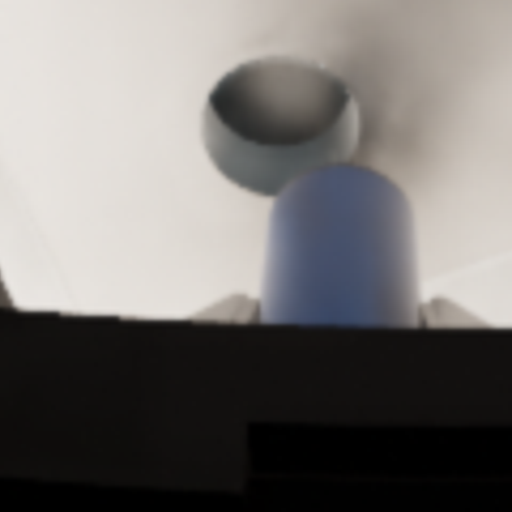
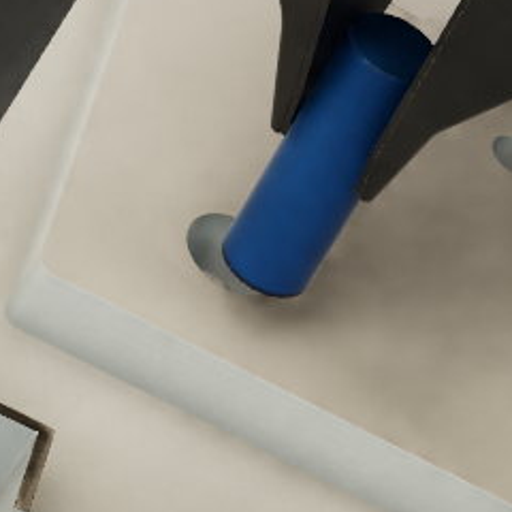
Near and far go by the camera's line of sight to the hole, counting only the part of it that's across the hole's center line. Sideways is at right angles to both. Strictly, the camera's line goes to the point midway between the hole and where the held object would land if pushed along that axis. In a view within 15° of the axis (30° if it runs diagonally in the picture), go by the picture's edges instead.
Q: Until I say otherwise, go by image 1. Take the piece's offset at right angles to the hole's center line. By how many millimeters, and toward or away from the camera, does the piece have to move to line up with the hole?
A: 8.3 mm toward the camera.
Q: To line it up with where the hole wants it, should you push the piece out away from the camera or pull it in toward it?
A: Pull in
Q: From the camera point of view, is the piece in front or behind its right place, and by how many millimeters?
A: Behind, 8.3 mm
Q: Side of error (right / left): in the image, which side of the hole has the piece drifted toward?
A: Right
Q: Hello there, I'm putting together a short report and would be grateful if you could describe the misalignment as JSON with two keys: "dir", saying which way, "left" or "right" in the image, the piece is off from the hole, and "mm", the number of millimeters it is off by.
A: {"dir": "right", "mm": 5.8}
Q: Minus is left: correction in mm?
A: -5.8 mm
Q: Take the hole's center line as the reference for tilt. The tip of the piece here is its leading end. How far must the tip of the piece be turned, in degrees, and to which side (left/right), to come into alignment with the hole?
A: 4 degrees, left
